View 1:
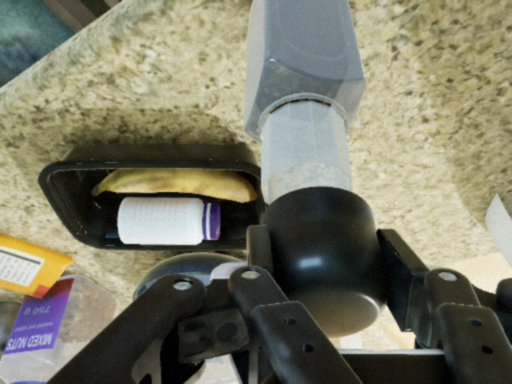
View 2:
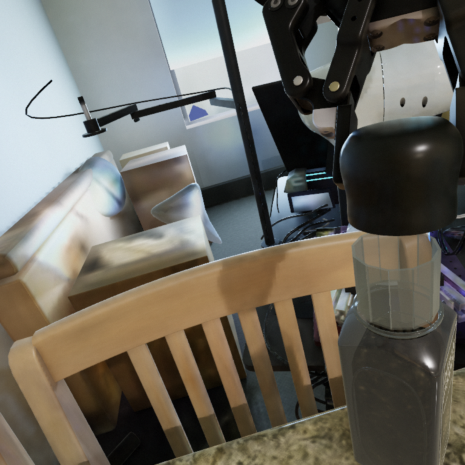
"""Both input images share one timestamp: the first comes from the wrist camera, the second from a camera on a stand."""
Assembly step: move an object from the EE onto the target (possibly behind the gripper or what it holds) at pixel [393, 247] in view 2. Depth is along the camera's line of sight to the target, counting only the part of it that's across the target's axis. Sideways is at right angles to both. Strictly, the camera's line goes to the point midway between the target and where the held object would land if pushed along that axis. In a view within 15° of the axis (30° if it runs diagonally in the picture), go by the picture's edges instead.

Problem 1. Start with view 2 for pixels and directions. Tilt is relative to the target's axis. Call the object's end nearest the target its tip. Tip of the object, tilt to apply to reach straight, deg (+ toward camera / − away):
-4°
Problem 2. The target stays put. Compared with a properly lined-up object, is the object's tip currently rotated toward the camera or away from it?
The tip is rotated 4° toward the camera.
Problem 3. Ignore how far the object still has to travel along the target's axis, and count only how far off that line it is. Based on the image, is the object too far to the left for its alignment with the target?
No
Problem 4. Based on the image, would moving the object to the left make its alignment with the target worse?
No
